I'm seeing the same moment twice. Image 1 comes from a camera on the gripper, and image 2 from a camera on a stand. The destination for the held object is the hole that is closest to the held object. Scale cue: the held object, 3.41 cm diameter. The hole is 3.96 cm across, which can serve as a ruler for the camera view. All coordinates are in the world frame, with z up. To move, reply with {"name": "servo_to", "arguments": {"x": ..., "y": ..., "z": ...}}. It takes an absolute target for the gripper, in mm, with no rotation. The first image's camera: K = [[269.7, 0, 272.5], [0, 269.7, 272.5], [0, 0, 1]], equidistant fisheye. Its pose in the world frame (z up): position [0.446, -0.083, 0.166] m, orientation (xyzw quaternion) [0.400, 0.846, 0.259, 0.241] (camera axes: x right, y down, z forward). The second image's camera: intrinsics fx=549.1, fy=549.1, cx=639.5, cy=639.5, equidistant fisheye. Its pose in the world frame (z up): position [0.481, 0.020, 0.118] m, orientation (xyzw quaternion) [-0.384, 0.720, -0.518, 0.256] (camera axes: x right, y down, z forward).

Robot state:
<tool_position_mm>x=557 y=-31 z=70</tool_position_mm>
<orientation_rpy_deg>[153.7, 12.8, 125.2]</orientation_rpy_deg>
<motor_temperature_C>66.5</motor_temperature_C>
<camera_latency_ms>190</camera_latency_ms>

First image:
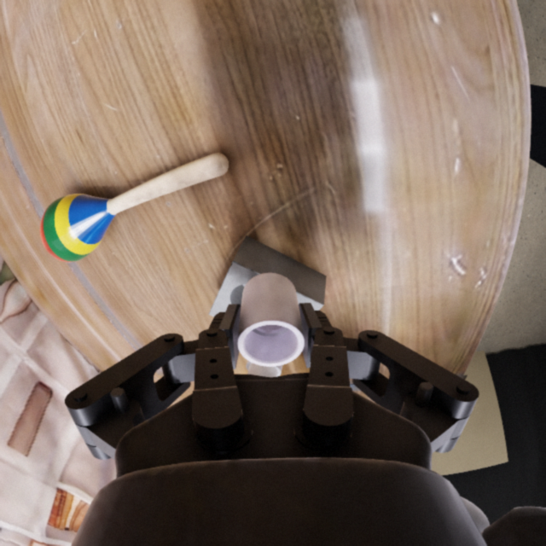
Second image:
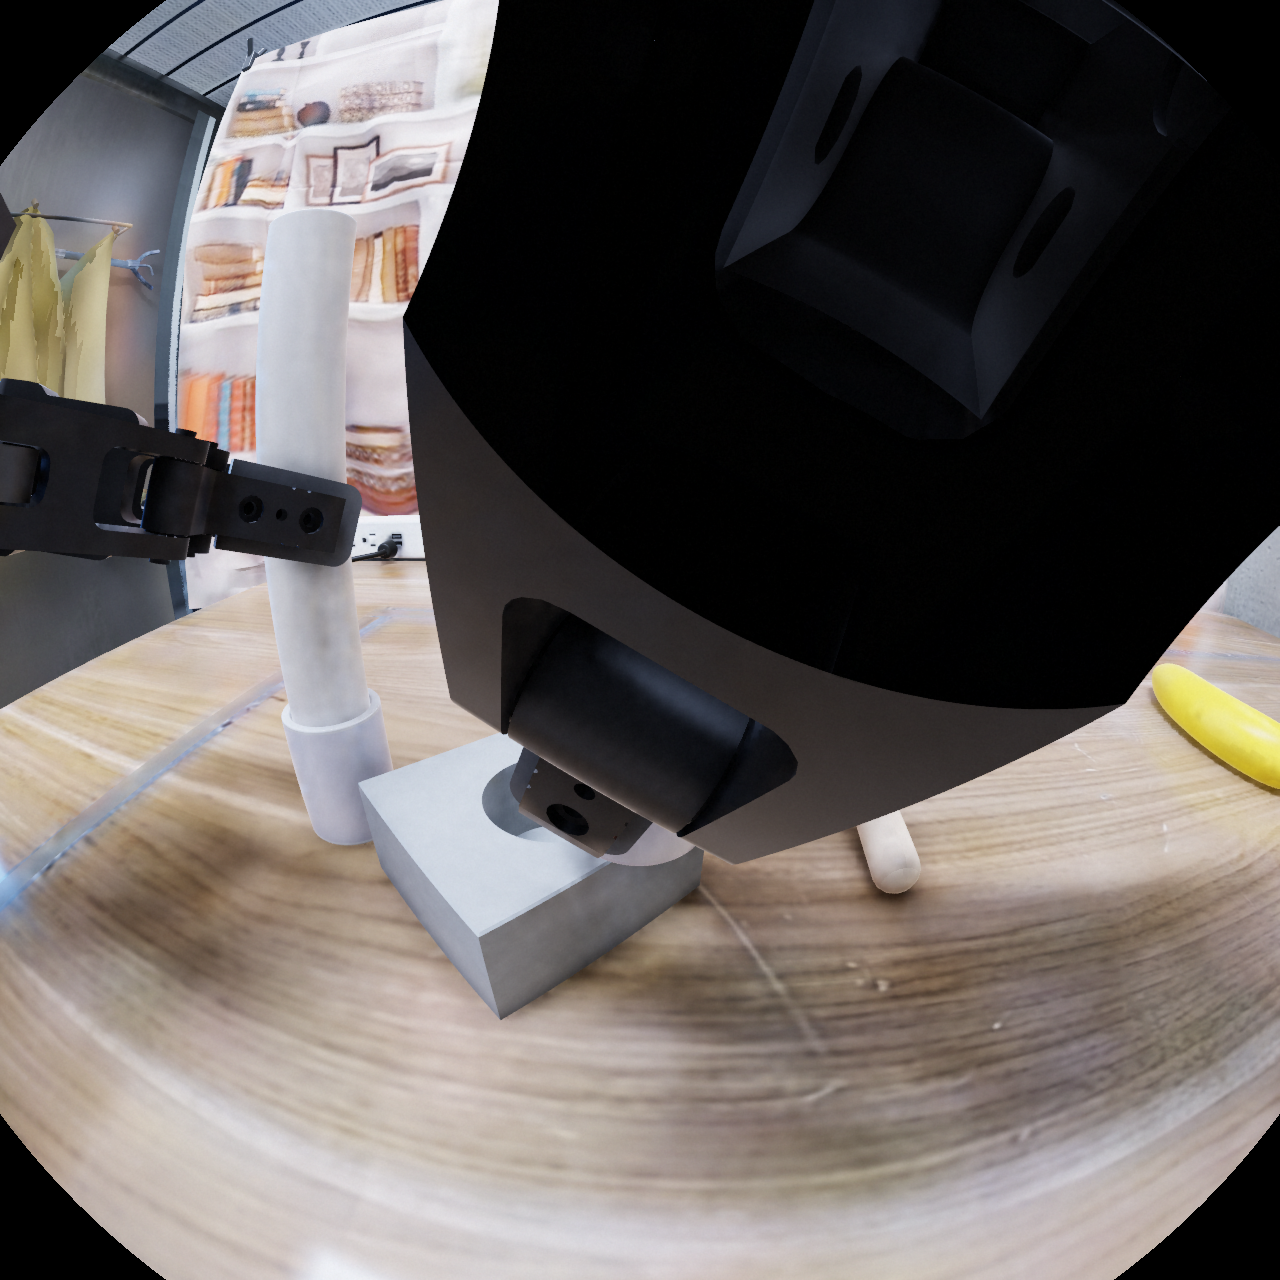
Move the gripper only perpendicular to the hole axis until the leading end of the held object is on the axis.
{"name": "servo_to", "arguments": {"x": 587, "y": -27, "z": 70}}
